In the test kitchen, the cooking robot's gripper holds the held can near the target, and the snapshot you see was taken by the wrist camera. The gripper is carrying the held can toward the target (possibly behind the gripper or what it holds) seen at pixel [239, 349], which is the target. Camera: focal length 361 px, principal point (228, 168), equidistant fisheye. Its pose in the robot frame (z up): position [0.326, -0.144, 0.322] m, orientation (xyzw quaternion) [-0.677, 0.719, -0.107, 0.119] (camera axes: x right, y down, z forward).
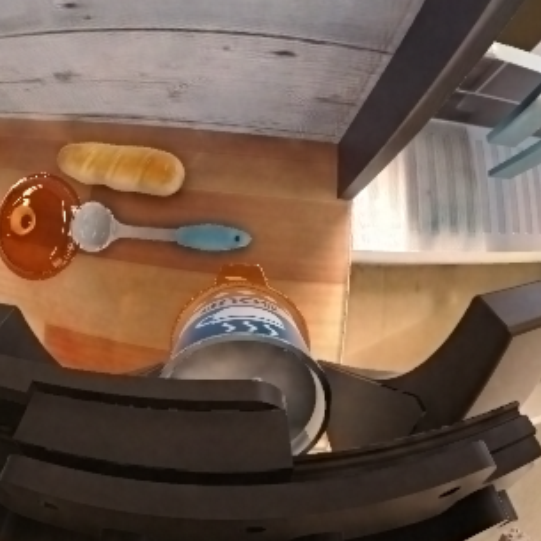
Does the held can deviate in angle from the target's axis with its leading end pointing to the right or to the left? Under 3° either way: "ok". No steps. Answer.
ok
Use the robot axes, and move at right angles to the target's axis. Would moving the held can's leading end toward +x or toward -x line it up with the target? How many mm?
6.2 mm -x
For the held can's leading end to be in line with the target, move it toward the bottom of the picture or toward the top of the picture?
Down
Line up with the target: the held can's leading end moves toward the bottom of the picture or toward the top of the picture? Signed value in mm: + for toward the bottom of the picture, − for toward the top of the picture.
6.2
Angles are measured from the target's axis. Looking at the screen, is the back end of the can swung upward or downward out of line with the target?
downward
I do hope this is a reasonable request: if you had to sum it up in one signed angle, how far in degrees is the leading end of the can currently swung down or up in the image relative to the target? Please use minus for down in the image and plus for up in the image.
+12.3°
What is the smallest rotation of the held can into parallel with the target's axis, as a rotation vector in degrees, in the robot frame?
[0, 12, 0]
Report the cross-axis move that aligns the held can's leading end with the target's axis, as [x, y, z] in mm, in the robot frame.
[-6.2, 0.4, 0.0]
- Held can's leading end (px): (240, 341)
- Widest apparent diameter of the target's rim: 135 px
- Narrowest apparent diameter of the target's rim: 126 px
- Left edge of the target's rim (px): (172, 347)
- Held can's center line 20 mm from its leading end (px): (240, 354)
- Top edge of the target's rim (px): (239, 283)
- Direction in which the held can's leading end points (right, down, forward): [0.02, 0.11, 0.99]
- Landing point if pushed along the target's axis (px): (240, 339)
